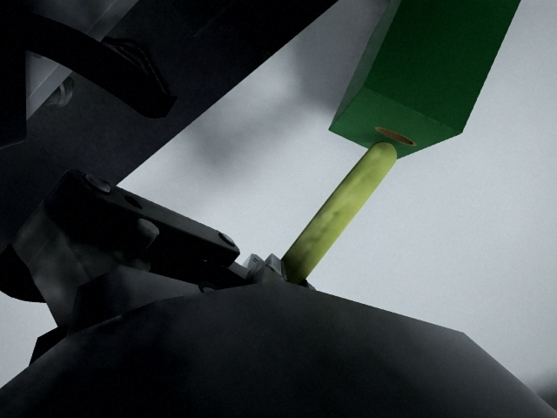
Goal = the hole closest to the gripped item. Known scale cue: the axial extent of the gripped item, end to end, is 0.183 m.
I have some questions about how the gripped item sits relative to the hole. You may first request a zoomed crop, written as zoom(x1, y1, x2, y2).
zoom(290, 100, 450, 260)
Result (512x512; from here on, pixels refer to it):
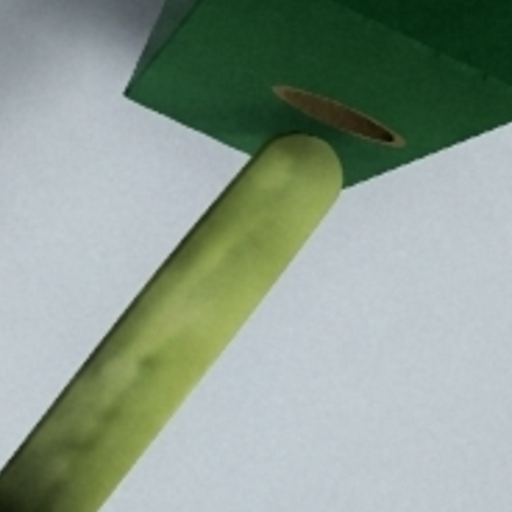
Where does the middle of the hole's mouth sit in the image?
(338,116)
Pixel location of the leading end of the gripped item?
(319,147)
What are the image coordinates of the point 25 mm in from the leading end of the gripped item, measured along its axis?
(209,287)
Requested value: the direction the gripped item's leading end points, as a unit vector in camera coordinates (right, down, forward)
[0.62, -0.78, 0.07]
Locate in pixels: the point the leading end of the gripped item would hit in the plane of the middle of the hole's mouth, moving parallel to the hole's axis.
(327,128)
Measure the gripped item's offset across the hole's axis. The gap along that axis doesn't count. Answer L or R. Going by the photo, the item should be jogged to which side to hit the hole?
R
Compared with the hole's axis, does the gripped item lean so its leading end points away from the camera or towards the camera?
away
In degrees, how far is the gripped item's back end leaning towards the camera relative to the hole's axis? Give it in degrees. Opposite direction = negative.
+5
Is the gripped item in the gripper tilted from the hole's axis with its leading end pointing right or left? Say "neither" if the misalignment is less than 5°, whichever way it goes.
right
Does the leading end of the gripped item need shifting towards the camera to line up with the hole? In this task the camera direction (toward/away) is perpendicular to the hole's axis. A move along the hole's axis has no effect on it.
yes
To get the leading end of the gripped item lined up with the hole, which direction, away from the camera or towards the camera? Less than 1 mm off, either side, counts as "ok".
towards
